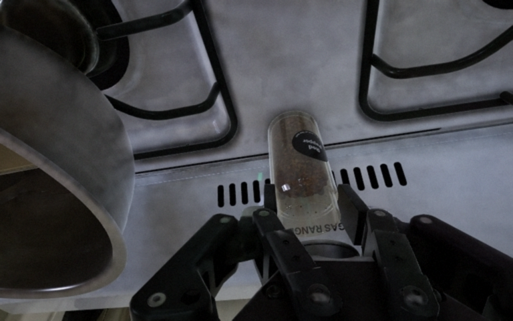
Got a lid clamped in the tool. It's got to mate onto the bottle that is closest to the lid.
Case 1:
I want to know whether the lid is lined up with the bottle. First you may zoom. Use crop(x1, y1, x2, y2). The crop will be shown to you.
crop(240, 190, 370, 320)
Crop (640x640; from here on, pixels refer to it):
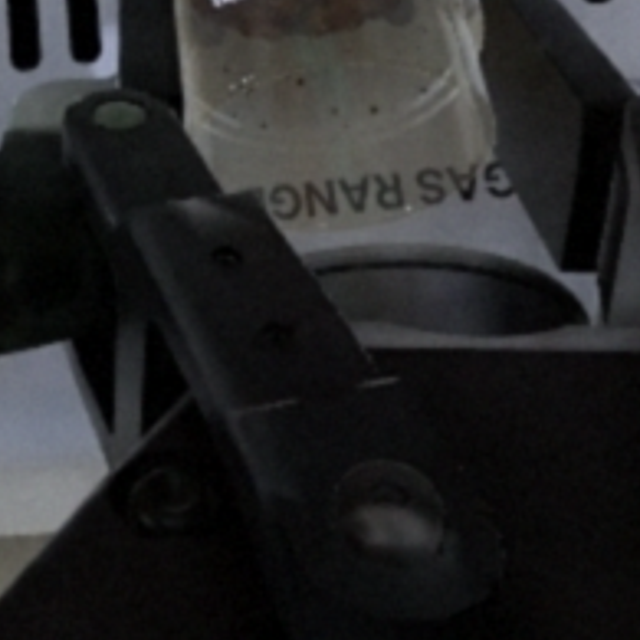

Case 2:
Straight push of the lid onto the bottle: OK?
Yes. It's lined up and straight, so guide it straight on.
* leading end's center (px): [371, 347]
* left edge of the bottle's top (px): [180, 173]
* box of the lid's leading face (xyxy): [161, 239, 588, 432]
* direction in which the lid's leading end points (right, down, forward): [0.02, -0.69, 0.73]
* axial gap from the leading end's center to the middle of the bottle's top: 24.8 mm
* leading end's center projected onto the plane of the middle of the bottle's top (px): [336, 153]
